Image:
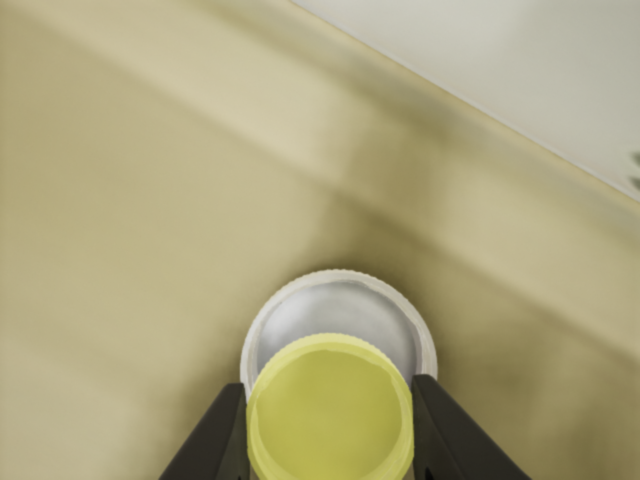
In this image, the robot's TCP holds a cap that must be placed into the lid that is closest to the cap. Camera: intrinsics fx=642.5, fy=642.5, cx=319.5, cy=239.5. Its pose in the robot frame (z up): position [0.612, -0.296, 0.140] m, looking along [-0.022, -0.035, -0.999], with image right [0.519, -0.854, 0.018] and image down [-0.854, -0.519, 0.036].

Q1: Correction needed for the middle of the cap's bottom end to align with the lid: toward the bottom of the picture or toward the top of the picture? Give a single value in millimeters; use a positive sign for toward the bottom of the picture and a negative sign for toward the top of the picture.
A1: -5

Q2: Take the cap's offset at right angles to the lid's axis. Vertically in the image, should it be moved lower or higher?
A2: Higher

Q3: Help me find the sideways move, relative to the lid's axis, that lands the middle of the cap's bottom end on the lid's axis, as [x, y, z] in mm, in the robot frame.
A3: [5.4, 0.7, 0.0]

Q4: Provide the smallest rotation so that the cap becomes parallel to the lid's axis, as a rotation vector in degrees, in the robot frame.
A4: [0, 0, 0]

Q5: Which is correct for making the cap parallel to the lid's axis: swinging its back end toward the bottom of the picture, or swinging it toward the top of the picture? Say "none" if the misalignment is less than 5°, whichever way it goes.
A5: none

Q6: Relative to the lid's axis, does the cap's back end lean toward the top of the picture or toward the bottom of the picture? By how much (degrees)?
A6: 0°

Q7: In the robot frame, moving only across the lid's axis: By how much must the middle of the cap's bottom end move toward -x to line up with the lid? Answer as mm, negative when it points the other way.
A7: -5

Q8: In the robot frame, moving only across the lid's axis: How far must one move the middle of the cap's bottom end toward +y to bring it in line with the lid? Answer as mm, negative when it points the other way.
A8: 1
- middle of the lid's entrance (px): (339, 371)
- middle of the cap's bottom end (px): (329, 410)
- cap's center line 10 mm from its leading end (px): (331, 427)
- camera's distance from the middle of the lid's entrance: 13.2 cm
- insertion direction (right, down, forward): [-0.02, -0.04, 1.00]

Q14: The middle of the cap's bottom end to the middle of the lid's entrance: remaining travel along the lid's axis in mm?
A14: Unclear from nearly end-on: probably 2 to 16 mm. A look from the side would settle it.
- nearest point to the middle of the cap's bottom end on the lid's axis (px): (341, 384)
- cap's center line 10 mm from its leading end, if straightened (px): (331, 428)
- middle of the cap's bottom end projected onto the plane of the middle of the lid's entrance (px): (327, 396)
